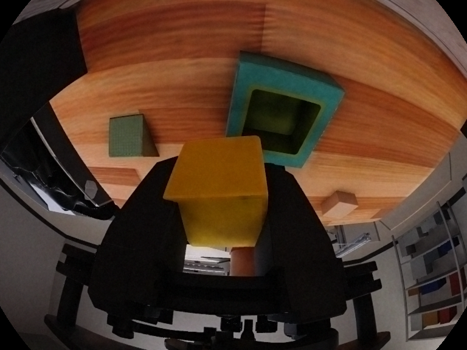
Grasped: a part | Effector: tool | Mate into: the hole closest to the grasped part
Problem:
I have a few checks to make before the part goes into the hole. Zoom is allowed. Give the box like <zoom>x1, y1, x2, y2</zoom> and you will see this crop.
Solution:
<zoom>100, 10, 380, 290</zoom>
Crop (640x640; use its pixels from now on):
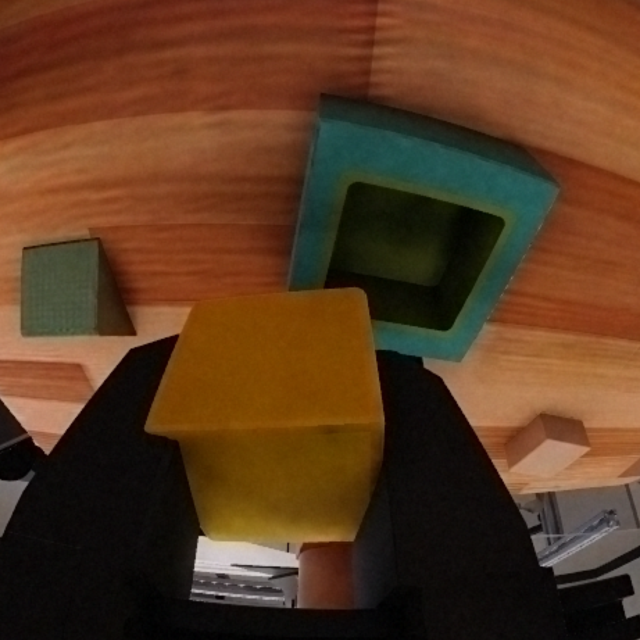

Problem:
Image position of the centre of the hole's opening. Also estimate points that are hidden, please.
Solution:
[408, 266]

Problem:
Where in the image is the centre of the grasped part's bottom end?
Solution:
[287, 360]

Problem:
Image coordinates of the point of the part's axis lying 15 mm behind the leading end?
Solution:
[281, 421]

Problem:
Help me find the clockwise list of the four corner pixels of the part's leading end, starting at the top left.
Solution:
[190, 299], [365, 283], [368, 410], [230, 417]

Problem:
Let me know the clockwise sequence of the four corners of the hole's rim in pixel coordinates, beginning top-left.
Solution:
[349, 180], [507, 219], [448, 332], [318, 311]

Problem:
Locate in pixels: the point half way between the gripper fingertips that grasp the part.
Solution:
[283, 389]

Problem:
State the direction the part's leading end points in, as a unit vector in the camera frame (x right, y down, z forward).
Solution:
[0.03, -0.68, 0.73]

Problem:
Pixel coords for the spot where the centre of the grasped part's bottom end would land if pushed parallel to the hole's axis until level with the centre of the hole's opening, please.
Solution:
[294, 282]

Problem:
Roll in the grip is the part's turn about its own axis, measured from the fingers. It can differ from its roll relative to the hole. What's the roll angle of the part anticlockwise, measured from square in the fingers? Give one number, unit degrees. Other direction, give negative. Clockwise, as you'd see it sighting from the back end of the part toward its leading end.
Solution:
11

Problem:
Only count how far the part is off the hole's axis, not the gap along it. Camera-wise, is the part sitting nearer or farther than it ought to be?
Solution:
farther

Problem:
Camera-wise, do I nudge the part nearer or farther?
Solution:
nearer

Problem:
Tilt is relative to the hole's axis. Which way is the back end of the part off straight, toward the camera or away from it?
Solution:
Toward the camera, by 8°.

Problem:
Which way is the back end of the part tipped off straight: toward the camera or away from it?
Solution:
The back end is tipped toward the camera.

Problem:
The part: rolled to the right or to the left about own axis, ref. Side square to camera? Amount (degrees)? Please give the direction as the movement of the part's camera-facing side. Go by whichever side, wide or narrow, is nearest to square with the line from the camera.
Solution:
left, 12°

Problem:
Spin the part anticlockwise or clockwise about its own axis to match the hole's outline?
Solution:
clockwise

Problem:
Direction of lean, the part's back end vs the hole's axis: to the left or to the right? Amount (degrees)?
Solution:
right, 1°

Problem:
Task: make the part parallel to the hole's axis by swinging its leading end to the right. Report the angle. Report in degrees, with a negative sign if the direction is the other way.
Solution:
1
